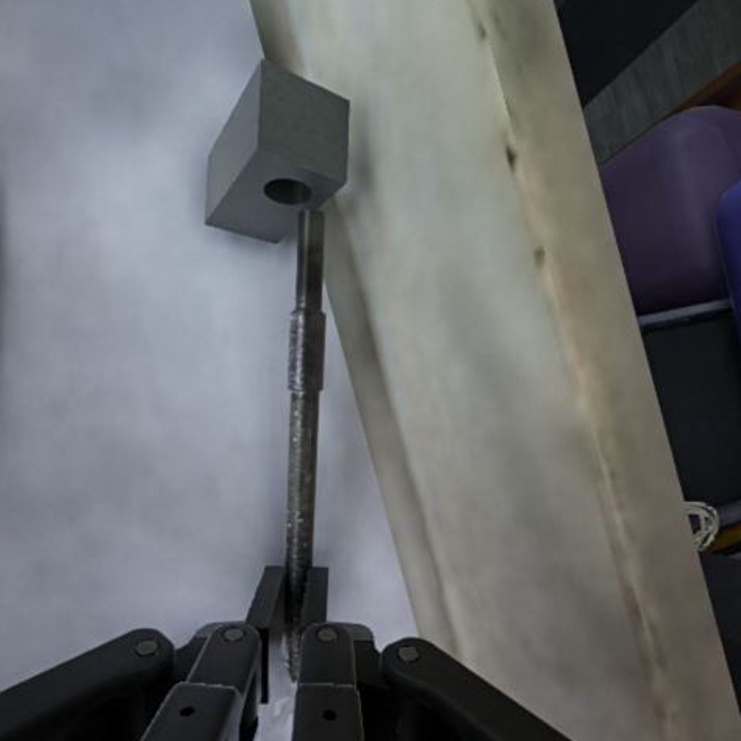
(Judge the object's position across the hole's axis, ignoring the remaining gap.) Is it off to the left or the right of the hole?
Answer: right
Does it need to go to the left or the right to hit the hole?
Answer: left
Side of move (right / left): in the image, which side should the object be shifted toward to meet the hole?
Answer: Left
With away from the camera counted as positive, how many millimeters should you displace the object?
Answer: -5.9 mm
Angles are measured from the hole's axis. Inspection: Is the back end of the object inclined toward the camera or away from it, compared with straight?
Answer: The back end is inclined 8.4° away from the camera.
